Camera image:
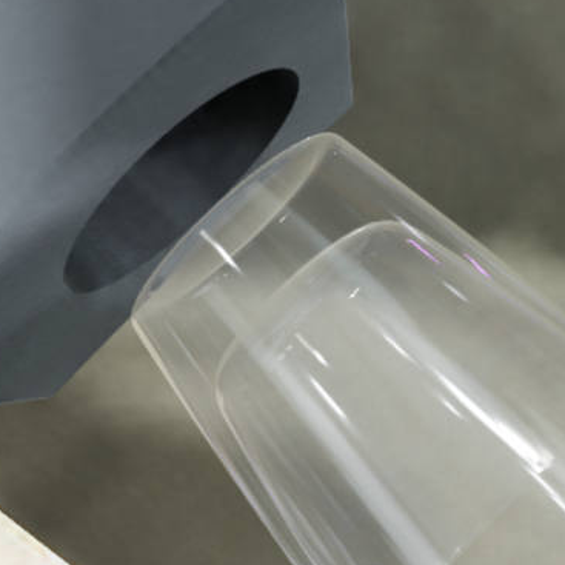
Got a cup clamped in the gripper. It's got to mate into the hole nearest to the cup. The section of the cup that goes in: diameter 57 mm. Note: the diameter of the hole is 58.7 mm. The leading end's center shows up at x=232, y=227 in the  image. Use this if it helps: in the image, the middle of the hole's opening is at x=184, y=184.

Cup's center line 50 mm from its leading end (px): x=421, y=428
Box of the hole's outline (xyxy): [63, 69, 298, 293]
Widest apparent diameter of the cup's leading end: 279 px
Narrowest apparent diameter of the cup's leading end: 53 px
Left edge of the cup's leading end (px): x=132, y=323
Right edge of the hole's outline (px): x=298, y=79
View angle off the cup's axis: 79°
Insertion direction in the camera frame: [-0.69, -0.72, -0.06]
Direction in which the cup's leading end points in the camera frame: [-0.68, -0.73, -0.07]
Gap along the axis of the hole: 13.4 mm
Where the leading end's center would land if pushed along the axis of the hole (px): x=183, y=176
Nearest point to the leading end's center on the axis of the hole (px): x=231, y=234
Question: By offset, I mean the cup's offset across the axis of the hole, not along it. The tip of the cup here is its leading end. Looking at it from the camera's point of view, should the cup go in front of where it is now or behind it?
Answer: behind
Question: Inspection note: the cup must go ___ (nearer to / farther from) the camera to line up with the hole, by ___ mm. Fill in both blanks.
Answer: Farther from, 4.2 mm
